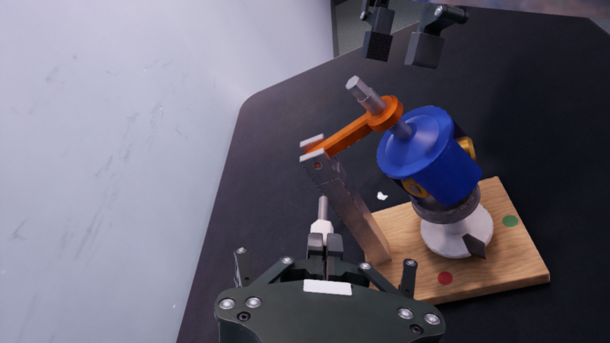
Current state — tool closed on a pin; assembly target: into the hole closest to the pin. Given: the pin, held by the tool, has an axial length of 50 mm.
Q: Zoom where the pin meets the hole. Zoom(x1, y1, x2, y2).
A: zoom(280, 130, 380, 230)
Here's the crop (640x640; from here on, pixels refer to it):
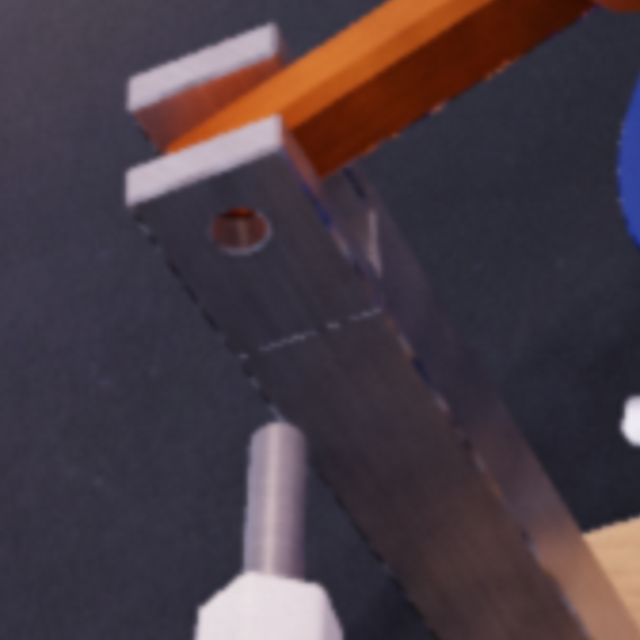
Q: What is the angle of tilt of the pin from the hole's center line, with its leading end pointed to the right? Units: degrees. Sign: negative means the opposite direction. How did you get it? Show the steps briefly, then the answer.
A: Leading end at [279, 439]
20 mm back along its center line: [273, 564]
If it were straight, that would be at [285, 590]
The difference has a component of 11.2 px to the left
At about 9.92 px/mm, that's 11.2 / 9.92 = 1.1 mm
Its rear end leans asin(1.1 / 20) = 3° that way, so its leading end points to the right
Answer: 3
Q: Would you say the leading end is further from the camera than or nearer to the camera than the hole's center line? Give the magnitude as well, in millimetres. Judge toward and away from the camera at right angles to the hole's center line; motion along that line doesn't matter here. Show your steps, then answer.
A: Leading end at [279, 439], hole at [239, 230]
Gap along the axis ≈ 30.4 mm
Pushed straight in, it lands at [271, 242]
Its miss has a component of 12.2 px further from the camera
Scale that way ≈ 6.11 px/mm
Offset = 12.2 / 6.11 = 2.0 mm
Answer: 2.0 mm further
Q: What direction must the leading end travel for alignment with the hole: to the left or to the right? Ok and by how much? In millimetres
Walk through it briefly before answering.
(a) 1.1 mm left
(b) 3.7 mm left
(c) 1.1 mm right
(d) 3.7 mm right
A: Leading end at [279, 439], hole at [239, 230]
Gap along the axis ≈ 30.4 mm
Pushed straight in, it lands at [271, 242]
Its miss has a component of 31.9 px to the right
Scale that way ≈ 8.57 px/mm
Offset = 31.9 / 8.57 = 3.7 mm
Answer: b
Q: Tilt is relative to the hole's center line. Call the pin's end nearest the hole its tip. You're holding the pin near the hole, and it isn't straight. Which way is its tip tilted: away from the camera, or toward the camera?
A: away
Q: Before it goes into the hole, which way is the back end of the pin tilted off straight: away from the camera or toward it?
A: The back end is tilted 11° toward the camera.
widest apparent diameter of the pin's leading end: 56 px
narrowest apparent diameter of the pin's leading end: 43 px
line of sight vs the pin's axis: 39°
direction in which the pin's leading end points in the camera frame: [0.07, -0.56, 0.82]
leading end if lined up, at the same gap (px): [244, 428]
